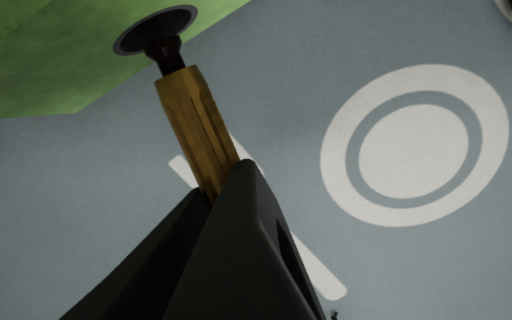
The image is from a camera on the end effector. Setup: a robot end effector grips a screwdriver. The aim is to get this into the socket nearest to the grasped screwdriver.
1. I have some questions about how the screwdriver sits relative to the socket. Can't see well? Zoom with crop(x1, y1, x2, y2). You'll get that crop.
crop(50, 0, 310, 260)
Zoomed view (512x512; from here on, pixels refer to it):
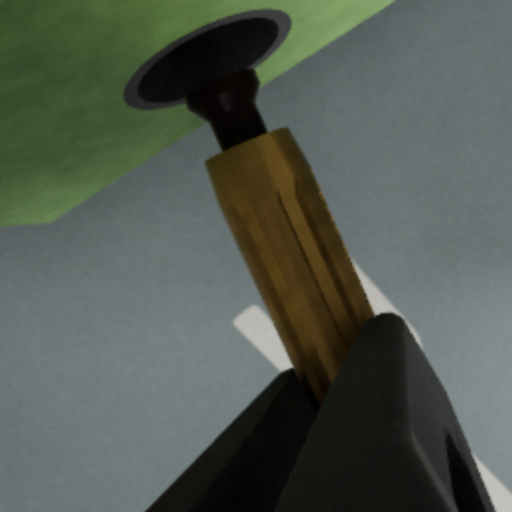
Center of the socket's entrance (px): (209, 62)
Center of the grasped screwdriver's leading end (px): (217, 81)
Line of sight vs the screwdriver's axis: 82 degrees
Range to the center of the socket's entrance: 9.3 cm
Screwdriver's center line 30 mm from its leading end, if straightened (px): (355, 335)
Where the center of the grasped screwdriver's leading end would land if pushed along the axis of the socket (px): (207, 62)
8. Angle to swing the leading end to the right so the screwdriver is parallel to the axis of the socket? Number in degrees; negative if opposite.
-4
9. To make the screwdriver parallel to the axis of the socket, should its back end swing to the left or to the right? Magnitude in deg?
Right, 4 degrees
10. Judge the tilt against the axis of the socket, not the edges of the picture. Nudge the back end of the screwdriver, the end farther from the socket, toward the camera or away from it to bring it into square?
Toward the camera
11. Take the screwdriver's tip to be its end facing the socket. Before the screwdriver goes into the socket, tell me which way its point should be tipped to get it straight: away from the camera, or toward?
Away
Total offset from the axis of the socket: 0.3 mm
